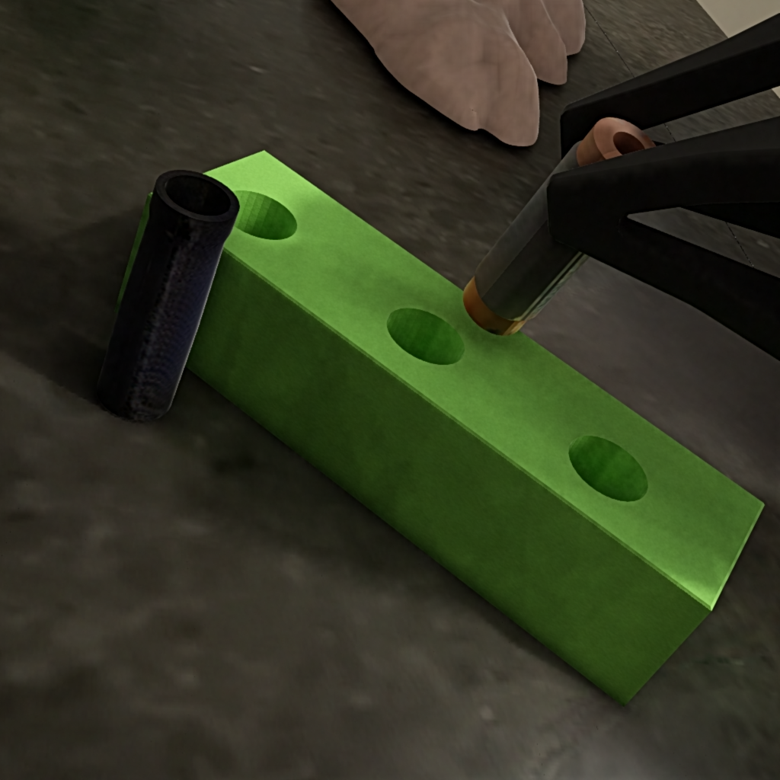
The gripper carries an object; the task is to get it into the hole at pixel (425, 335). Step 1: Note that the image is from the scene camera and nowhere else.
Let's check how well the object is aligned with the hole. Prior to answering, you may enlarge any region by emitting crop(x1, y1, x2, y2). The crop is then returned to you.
crop(350, 150, 620, 420)
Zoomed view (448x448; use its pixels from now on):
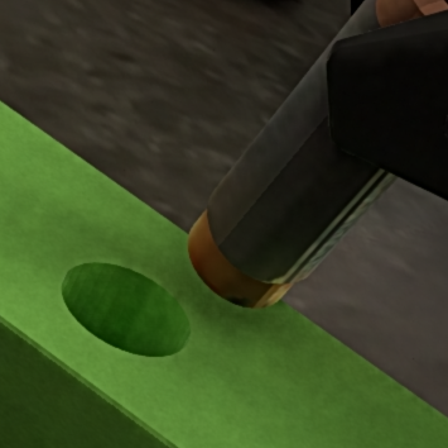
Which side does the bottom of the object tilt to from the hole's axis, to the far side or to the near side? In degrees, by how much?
far side, 13.2 degrees
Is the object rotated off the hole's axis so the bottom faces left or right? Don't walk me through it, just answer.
left
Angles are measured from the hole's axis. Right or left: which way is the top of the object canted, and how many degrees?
Right, 8.0 degrees
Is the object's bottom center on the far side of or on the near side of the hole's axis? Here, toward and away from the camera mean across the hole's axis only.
far side
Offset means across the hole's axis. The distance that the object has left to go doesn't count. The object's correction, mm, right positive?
-10.7 mm
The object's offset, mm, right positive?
10.7 mm
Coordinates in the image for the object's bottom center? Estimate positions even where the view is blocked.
[236, 262]
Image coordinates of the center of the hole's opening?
[126, 308]
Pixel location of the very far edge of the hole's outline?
[145, 276]
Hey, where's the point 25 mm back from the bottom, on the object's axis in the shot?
[325, 158]
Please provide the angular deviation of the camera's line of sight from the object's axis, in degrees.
47.2 degrees
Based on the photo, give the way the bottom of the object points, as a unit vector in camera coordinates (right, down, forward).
[-0.41, 0.51, 0.76]
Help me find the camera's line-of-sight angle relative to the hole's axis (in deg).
56.8 degrees
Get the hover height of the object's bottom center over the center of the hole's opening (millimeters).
6.0 mm
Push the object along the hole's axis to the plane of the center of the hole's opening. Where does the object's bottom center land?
[219, 293]
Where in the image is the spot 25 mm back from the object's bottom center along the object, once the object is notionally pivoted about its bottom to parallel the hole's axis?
[313, 123]
